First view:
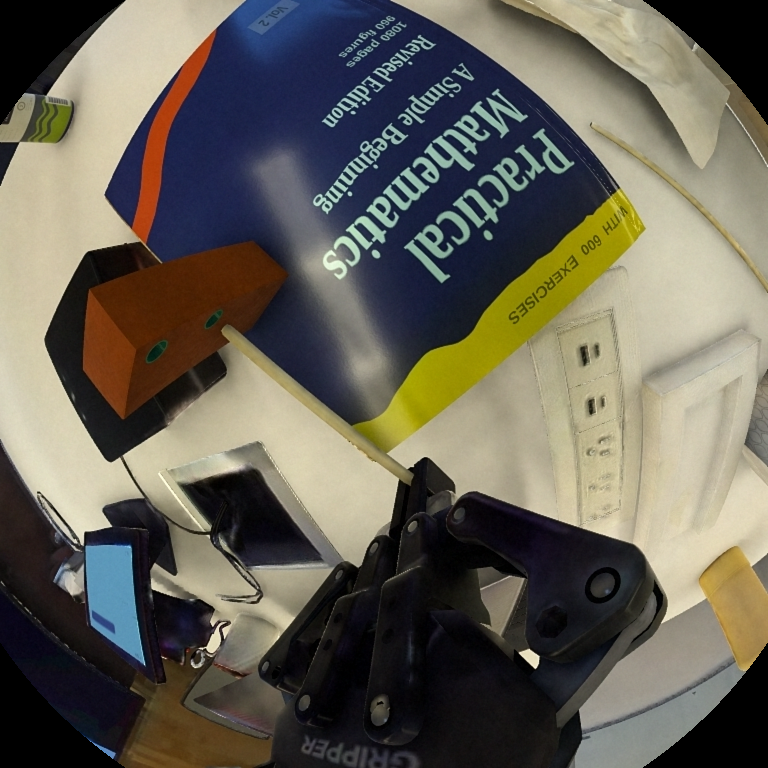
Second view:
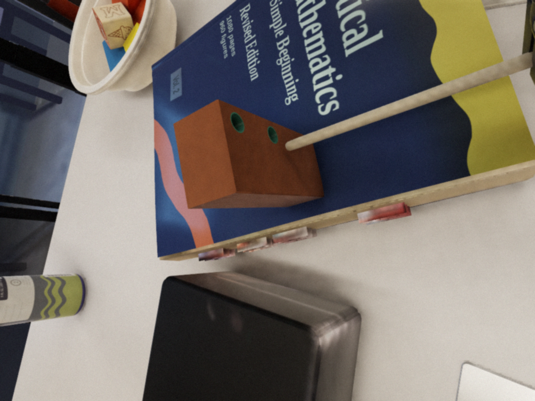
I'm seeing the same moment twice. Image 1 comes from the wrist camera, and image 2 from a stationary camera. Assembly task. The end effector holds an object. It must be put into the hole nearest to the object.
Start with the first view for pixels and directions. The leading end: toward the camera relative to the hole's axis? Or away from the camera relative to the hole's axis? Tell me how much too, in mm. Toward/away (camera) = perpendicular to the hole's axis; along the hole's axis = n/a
away, 8.7 mm
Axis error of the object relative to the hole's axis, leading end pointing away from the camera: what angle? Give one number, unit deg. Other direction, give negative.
-3
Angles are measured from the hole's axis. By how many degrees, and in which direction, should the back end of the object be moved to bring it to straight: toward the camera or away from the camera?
3°, toward the camera
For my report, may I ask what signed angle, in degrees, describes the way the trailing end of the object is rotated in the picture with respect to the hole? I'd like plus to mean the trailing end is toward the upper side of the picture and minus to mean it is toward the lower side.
+3°
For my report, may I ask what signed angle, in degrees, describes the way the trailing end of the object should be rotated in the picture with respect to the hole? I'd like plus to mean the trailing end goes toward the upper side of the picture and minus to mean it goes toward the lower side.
-3°
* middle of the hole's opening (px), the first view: [213, 319]
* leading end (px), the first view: [224, 327]
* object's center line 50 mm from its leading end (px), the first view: [329, 416]
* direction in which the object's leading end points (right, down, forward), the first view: [-0.73, -0.64, -0.26]
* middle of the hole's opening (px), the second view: [272, 134]
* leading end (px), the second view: [286, 147]
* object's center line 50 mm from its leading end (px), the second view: [399, 106]
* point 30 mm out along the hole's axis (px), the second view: [334, 108]
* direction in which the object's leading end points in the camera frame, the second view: [-0.86, 0.24, 0.45]
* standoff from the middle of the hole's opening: 2.3 mm
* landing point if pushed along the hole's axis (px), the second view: [282, 148]
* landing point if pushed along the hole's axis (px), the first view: [220, 323]
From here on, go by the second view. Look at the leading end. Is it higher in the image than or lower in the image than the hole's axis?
lower
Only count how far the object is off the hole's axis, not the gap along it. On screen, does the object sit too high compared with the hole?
No
